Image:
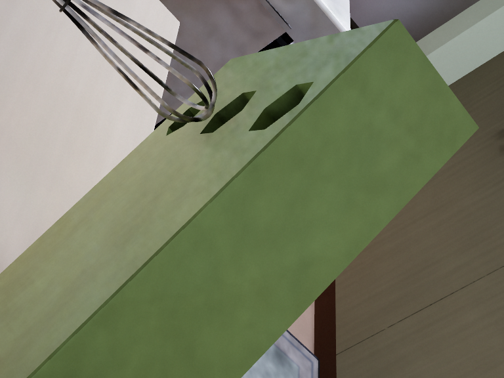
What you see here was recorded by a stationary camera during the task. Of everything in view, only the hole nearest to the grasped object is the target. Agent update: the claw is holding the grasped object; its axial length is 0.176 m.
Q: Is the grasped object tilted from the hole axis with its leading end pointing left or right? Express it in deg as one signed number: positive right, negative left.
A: 11
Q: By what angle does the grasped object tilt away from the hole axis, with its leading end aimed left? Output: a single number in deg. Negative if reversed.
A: -11
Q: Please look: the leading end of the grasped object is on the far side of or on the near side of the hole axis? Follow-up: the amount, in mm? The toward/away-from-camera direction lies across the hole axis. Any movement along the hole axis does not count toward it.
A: 0 mm
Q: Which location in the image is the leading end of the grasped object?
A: (212, 113)
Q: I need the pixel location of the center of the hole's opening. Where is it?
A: (228, 112)
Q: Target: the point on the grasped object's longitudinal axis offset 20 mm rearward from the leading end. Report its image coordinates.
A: (154, 67)
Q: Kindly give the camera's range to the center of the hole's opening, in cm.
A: 28.1 cm
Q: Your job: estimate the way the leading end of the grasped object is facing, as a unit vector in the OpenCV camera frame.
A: [0.76, 0.60, 0.24]
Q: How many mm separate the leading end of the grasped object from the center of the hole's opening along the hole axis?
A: 3 mm
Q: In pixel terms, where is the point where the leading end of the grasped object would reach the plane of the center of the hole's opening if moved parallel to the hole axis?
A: (218, 120)
